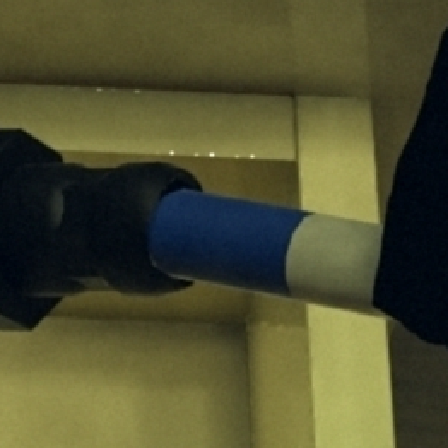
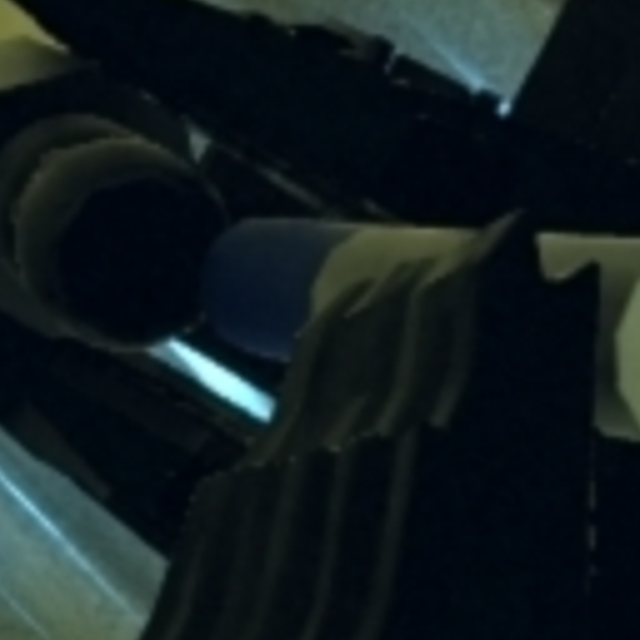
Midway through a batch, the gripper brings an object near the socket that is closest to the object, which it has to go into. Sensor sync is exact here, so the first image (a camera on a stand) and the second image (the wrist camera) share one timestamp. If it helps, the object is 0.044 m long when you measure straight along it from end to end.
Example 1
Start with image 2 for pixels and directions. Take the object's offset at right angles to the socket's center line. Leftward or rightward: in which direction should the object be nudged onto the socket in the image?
Leftward
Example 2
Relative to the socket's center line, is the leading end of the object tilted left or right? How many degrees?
6.0 degrees left
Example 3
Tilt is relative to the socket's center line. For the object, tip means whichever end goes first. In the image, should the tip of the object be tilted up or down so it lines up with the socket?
up
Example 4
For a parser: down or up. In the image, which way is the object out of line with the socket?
down
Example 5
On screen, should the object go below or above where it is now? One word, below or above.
above
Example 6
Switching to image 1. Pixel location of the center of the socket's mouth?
(182, 229)
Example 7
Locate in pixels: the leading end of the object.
(167, 230)
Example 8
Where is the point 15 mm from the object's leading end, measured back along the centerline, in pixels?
(292, 254)
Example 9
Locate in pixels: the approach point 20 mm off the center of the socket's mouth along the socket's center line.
(355, 229)
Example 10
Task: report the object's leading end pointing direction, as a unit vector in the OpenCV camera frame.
[-0.82, -0.17, 0.54]
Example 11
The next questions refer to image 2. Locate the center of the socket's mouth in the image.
(140, 256)
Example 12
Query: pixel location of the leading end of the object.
(255, 283)
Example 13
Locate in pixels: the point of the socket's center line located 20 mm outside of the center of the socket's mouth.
(236, 333)
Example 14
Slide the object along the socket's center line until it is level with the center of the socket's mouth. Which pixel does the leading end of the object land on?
(244, 275)
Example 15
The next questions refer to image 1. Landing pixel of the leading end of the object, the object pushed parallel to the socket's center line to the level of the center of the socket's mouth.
(147, 230)
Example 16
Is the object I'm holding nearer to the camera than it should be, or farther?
It's nearer than it should be.
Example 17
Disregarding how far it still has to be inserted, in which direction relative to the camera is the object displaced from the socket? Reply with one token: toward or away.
toward
